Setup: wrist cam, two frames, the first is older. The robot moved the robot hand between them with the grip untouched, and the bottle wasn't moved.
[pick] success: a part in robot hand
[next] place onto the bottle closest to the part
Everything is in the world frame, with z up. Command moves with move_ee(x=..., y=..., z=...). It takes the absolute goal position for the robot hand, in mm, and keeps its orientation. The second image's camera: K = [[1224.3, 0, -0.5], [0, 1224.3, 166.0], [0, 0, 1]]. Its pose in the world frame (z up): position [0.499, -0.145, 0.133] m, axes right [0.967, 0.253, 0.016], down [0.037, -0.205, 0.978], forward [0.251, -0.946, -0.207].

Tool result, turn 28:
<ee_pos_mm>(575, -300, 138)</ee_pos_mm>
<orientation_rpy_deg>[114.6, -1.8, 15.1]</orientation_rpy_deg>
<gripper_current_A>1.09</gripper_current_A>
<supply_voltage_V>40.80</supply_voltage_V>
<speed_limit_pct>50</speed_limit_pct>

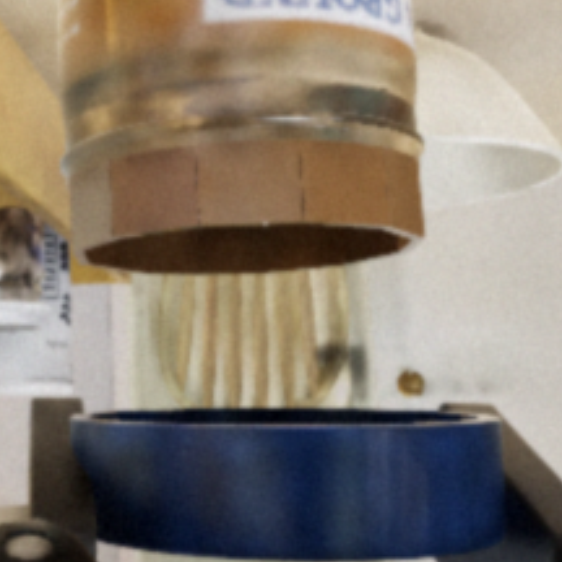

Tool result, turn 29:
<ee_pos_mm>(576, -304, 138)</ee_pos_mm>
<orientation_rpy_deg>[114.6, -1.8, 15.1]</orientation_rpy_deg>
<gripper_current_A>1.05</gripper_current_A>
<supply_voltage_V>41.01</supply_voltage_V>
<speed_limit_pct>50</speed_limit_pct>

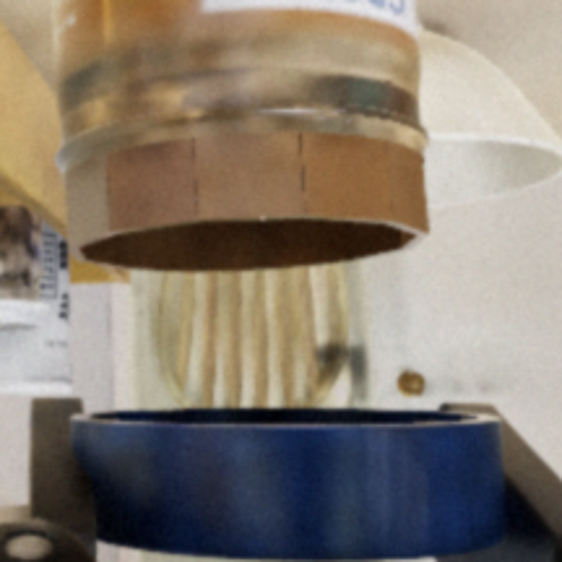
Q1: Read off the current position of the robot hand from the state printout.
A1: (576, -304, 138)
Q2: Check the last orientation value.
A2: [114.6, -1.8, 15.1]
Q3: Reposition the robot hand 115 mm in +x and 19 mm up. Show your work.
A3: Now at (576, -304, 138)
Move by (115, 0, 19)
x: 576 + 115 = 691
y: -304 + 0 = -304
z: 138 + 19 = 157
Final answer: move_ee(x=691, y=-304, z=157)
